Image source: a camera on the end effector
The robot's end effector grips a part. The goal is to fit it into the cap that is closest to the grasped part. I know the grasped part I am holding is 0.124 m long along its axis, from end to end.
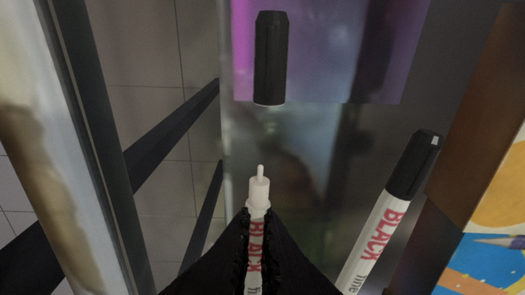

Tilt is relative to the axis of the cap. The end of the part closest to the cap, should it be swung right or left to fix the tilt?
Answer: It should be swung left.
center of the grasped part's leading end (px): (260, 164)
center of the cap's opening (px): (268, 102)
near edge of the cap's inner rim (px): (268, 106)
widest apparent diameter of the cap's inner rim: 27 px
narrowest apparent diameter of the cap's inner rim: 7 px
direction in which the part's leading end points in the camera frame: [0.06, -0.92, -0.39]
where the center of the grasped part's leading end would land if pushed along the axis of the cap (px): (262, 104)
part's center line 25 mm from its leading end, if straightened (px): (259, 219)
